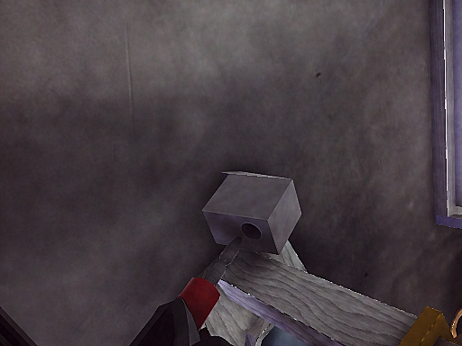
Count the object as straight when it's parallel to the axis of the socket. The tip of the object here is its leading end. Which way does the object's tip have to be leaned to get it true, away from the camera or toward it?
Toward
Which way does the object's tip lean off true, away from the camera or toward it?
Away
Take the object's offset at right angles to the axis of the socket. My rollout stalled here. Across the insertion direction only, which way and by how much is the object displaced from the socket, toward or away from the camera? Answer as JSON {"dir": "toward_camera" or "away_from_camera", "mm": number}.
{"dir": "away_from_camera", "mm": 7.8}
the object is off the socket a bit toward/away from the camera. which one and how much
away, 7.8 mm
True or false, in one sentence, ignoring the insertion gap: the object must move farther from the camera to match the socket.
False, it must not move farther from the camera.
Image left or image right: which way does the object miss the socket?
Image left
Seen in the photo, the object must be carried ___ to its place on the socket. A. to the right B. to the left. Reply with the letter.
A
